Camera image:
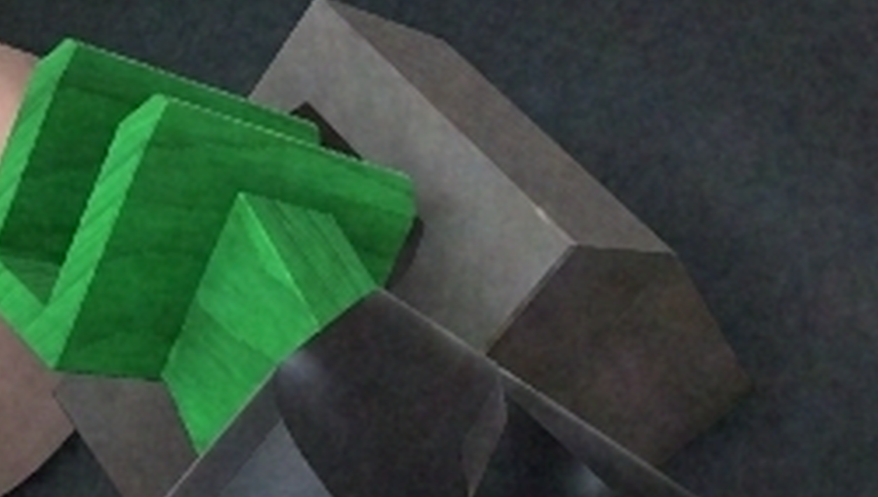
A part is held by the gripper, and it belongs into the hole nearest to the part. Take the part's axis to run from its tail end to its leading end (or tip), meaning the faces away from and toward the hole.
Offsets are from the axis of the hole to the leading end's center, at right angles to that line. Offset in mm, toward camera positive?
7.7 mm
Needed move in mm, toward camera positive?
-7.7 mm
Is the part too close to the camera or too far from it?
Too close
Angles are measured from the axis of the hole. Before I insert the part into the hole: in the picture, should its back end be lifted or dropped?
Dropped
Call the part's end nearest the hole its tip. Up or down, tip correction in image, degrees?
Up 7°
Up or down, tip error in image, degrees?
Down 7°
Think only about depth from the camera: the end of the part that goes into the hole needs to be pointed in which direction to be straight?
Away from the camera
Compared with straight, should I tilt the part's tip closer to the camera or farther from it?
Farther from the camera.
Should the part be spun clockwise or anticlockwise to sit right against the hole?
clockwise
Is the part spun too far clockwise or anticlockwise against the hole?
anticlockwise
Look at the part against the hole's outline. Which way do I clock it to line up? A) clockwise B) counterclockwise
A
